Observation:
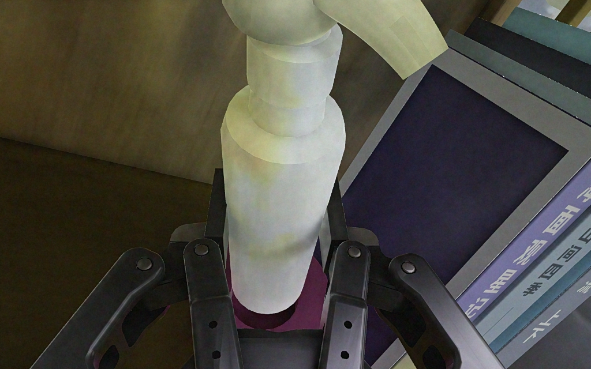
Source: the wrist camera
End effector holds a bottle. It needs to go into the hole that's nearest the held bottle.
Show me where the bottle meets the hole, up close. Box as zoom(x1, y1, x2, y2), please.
zoom(140, 59, 450, 369)
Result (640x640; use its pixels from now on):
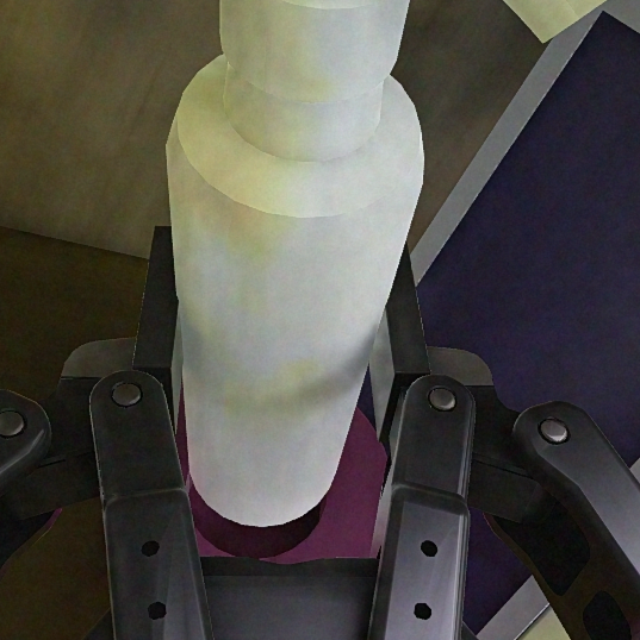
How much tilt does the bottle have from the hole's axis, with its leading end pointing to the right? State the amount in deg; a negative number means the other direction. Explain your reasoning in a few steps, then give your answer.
Leading end at (263, 453)
50 mm back along its center line: (274, 369)
If it were straight, that would be at (277, 372)
The difference has a component of 3.8 px to the left
At about 4.34 px/mm, that's 3.8 / 4.34 = 0.9 mm
Its tail end leans asin(0.9 / 50) = 1° that way, so its leading end points to the right
Answer: +1
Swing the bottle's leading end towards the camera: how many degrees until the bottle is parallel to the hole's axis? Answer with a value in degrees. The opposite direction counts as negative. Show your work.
If it were straight, the bottle would be seen about 22° from end-on
It's seen about 22° from end-on
Its tail end leans 22 - 22 = 0°
Answer: 0
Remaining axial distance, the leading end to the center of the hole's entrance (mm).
25.1 mm
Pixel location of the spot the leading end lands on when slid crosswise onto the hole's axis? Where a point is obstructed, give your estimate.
(262, 456)
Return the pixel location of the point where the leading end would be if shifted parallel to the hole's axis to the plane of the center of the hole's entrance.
(258, 484)
